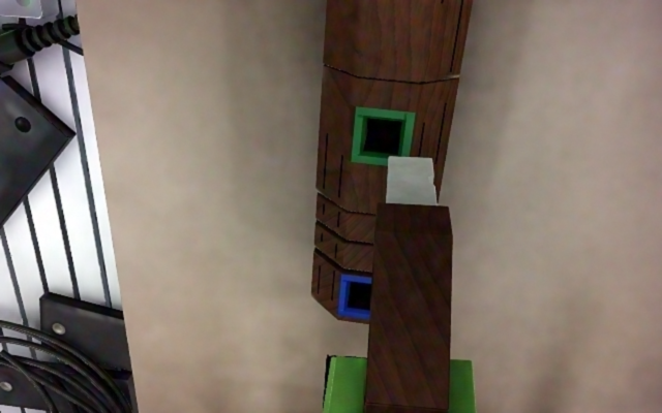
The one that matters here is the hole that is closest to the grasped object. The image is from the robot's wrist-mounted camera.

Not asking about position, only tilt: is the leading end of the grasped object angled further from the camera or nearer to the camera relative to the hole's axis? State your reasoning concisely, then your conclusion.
If it were straight, the grasped object would be seen about 22° from end-on
It's seen about 27° from end-on
Its tail end leans 27 - 22 = 5° further from the camera, so its leading end points nearer to the camera
So: Nearer

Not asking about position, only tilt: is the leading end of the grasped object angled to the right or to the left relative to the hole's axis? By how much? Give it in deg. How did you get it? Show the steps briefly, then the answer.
Leading end at (408, 170)
50 mm back along its center line: (410, 279)
If it were straight, that would be at (407, 263)
The difference has a component of 4.9 px to the right
At about 4.9 px/mm, that's 4.9 / 4.9 = 1.0 mm
Its tail end leans asin(1.0 / 50) = 1° that way, so its leading end points to the left
So: 1° left

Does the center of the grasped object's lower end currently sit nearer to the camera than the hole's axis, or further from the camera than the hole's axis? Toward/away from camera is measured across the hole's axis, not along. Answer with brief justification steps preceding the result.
Leading end at (408, 170), hole at (382, 138)
Gap along the axis ≈ 41.4 mm
Pushed straight in, it lands at (409, 126)
Its miss has a component of 13.5 px nearer to the camera
Scale that way ≈ 2.69 px/mm
Offset = 13.5 / 2.69 = 5.0 mm
So: Nearer

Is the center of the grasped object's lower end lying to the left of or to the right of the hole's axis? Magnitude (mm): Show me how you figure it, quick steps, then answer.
Leading end at (408, 170), hole at (382, 138)
Gap along the axis ≈ 41.4 mm
Pushed straight in, it lands at (409, 126)
Its miss has a component of 26.2 px to the right
Scale that way ≈ 2.83 px/mm
Offset = 26.2 / 2.83 = 9.3 mm
So: 9.3 mm right

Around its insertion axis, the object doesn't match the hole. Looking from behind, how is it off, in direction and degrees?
Counter-clockwise by 4°

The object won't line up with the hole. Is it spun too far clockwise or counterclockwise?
It's spun 4° too far counterclockwise.

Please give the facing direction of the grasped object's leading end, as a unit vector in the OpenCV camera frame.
[0.11, -0.51, 0.85]

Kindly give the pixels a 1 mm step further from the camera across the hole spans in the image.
2.7

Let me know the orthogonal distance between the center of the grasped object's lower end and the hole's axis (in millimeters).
10.5
